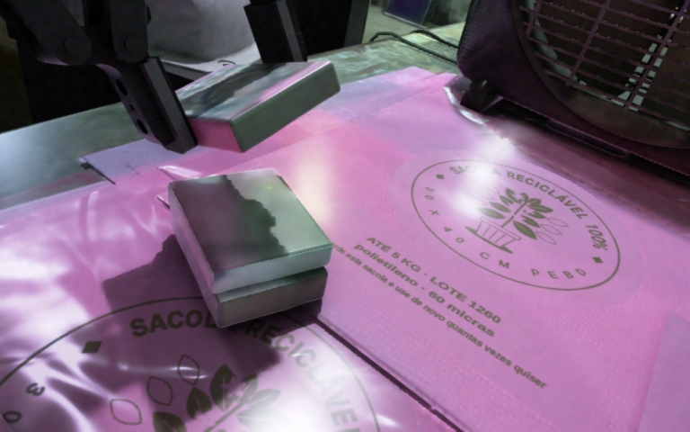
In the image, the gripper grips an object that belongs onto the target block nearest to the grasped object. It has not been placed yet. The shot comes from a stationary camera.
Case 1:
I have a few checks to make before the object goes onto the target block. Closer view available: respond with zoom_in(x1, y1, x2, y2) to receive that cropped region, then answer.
zoom_in(30, 0, 440, 410)
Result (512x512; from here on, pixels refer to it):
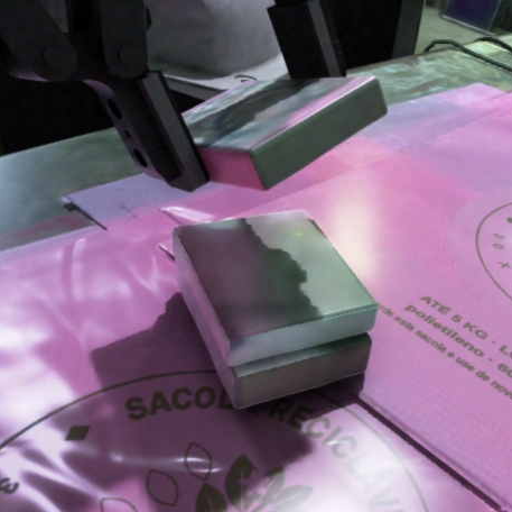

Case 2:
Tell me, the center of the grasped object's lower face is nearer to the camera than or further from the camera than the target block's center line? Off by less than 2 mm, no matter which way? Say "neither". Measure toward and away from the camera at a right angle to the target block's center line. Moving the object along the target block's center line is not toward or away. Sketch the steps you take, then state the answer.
Lower end at (262, 145), target block at (273, 263)
Gap along the axis ≈ 46.9 mm
Pushed straight on, it lands at (255, 250)
Its miss has a component of 11.1 px further from the camera
Scale that way ≈ 1.49 px/mm
Offset = 11.1 / 1.49 = 7.4 mm
So: Further

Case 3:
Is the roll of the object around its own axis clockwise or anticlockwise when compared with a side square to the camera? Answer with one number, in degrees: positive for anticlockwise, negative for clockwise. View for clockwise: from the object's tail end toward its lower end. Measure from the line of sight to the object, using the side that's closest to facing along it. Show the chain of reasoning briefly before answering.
Across its lower end, its midline runs from (199, 182) to (318, 112)
Square to the camera, that would run from (188, 174) to (334, 116)
So it's rolled about 29° anticlockwise
So: 29

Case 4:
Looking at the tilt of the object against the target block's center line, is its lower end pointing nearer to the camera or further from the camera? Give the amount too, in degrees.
8 deg nearer

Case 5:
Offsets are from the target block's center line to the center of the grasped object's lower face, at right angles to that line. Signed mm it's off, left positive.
7.5 mm

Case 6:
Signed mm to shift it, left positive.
-7.5 mm

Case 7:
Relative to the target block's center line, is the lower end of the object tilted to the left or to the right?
Right

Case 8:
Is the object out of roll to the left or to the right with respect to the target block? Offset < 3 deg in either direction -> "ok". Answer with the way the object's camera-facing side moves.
Right

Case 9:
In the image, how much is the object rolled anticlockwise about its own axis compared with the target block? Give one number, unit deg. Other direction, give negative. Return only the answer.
16

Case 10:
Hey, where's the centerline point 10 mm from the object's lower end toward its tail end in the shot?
(251, 119)

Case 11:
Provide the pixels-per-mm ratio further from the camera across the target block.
1.5

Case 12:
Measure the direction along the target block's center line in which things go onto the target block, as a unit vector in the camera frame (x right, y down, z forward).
[-0.19, 0.79, 0.58]

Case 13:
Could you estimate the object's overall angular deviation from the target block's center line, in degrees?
28
